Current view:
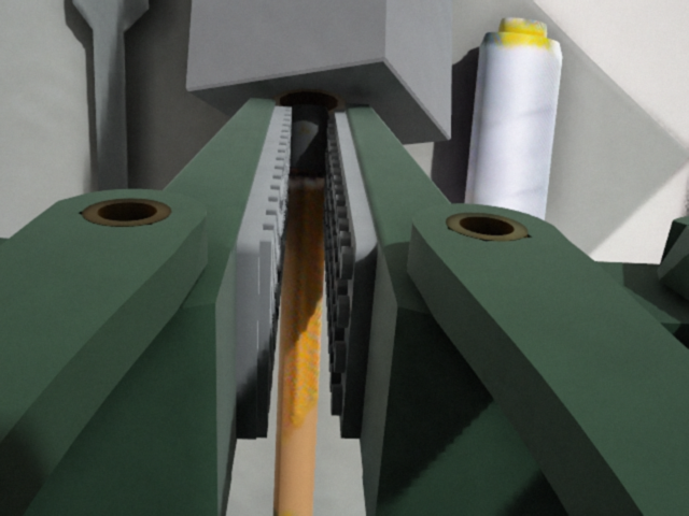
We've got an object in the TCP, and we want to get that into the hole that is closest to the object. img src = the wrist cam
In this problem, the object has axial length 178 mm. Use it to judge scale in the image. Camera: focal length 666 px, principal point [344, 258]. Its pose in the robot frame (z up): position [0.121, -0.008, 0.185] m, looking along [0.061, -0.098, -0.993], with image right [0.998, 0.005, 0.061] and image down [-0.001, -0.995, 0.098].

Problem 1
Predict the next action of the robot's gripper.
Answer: Swing the object's rear end 16.8 degrees nearer to the camera, pivoting on its leading end. Move the object 1.7 mm further from the camera. Then guide it straight in.
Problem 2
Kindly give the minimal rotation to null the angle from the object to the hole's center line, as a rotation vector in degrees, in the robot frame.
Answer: [-17, 1, 0]
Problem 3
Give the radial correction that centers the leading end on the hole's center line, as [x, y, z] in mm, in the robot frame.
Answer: [-0.2, -0.4, -1.7]
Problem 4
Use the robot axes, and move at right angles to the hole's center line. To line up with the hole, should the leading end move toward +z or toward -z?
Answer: -z
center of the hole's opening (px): [309, 102]
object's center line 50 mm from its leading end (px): [298, 366]
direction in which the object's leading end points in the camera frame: [0.05, -0.99, -0.15]
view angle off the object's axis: 85.7 degrees
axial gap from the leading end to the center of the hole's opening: 1.3 mm
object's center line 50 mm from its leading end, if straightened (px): [298, 380]
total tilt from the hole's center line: 16.8 degrees
